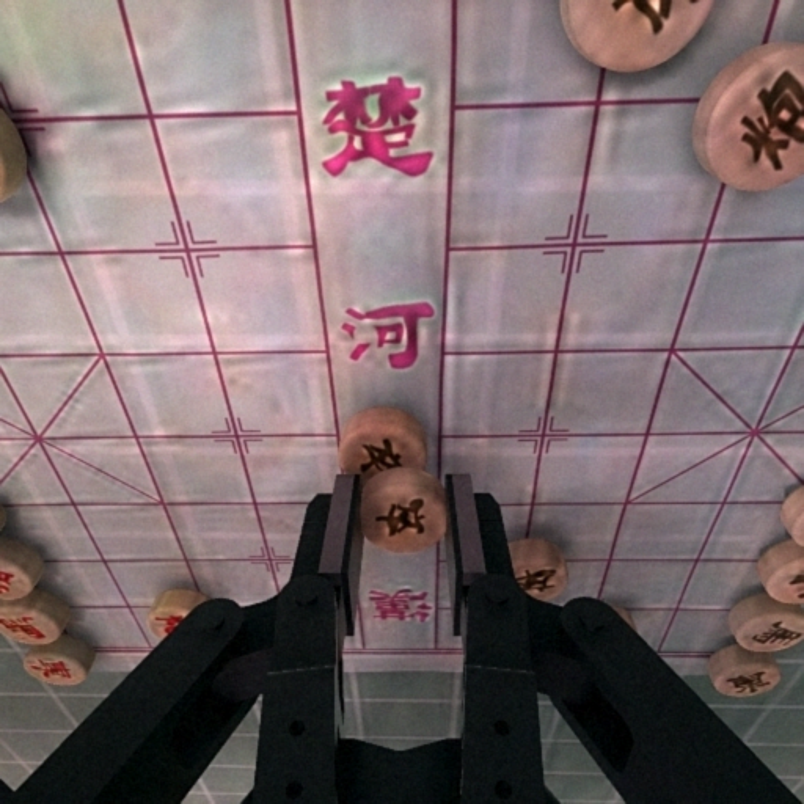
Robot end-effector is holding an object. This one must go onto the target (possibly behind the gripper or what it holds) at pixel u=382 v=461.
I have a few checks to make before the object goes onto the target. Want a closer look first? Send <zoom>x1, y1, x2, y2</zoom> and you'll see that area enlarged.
<zoom>290, 370, 510, 590</zoom>
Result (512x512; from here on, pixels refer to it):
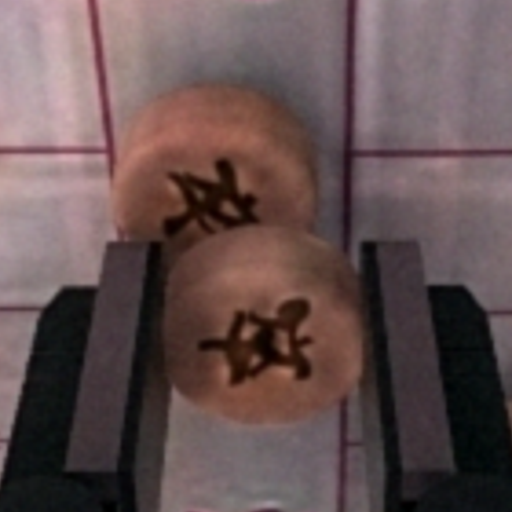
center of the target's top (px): x=214, y=211
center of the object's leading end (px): x=264, y=298
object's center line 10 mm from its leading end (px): x=263, y=356
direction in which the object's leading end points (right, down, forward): [0.01, -0.53, 0.85]
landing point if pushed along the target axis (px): x=264, y=280

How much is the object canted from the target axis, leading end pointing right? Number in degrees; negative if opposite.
0

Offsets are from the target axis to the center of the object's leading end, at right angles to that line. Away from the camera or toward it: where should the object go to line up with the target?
Toward it

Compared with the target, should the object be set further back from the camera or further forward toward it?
Further forward

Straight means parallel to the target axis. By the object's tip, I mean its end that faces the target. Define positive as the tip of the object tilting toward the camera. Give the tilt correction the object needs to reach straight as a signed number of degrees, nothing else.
5

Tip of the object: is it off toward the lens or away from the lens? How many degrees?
Away from the lens, 5°
